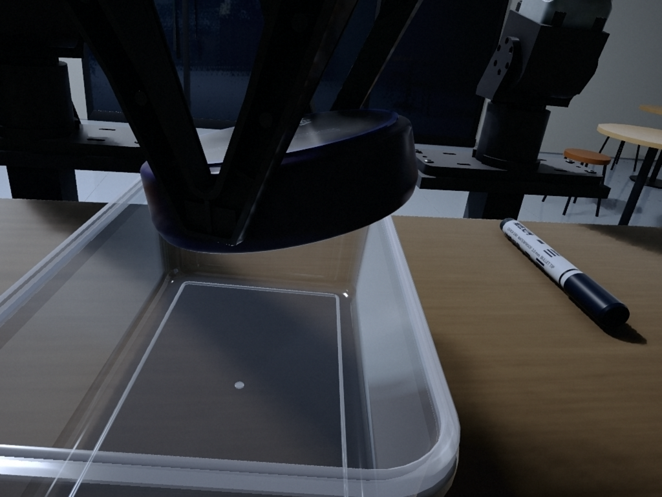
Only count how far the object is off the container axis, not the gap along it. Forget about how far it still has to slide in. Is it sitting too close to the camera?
Yes

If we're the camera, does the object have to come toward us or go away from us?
away from us

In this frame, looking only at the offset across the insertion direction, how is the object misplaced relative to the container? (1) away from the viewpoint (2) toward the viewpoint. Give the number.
2

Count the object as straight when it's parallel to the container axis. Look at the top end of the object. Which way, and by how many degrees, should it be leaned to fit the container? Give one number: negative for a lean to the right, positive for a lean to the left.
-14°

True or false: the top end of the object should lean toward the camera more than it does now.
True

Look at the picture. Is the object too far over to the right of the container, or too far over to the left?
right
